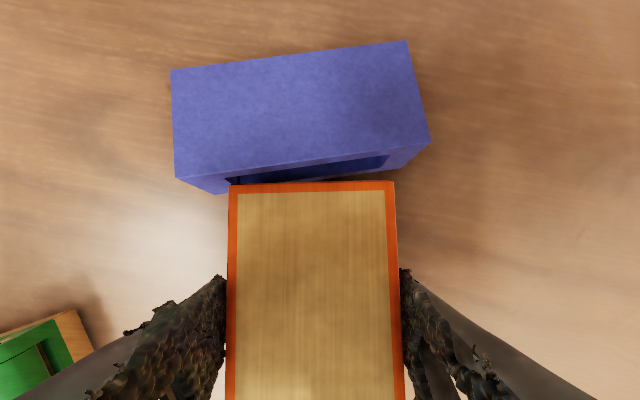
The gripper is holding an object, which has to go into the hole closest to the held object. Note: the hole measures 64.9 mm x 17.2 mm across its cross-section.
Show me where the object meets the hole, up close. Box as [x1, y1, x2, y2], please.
[140, 40, 500, 400]
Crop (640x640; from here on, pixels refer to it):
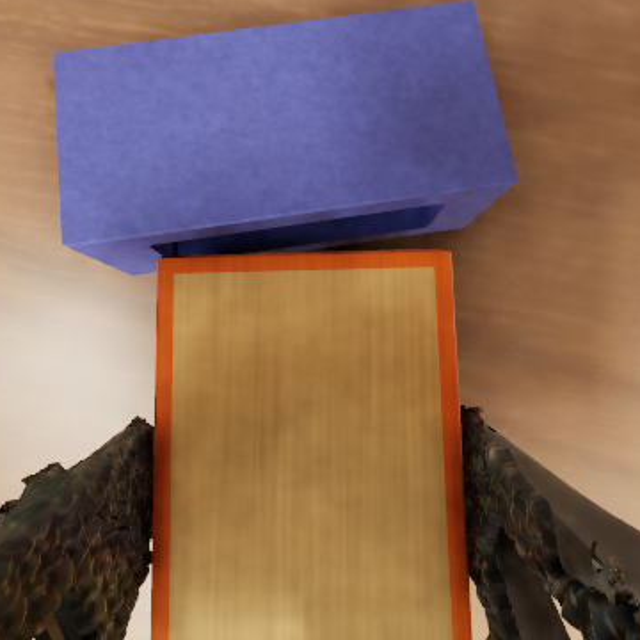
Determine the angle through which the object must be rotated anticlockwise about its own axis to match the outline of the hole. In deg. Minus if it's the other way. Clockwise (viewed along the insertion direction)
-2
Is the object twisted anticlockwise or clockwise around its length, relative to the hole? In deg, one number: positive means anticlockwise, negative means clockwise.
2
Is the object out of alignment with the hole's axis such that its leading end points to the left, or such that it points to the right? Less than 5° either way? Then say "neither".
Right
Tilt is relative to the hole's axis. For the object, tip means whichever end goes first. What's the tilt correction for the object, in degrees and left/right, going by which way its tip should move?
7° left
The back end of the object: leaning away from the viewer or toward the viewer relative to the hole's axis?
Away
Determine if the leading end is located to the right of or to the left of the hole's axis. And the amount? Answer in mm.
0.2 mm right
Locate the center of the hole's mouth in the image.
(301, 235)
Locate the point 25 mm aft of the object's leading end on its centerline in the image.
(306, 366)
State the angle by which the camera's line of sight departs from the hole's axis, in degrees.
73
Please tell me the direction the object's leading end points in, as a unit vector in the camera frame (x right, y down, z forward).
[-0.02, -0.99, 0.10]
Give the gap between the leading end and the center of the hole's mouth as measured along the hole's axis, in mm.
5.4
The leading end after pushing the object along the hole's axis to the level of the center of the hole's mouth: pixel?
(301, 235)
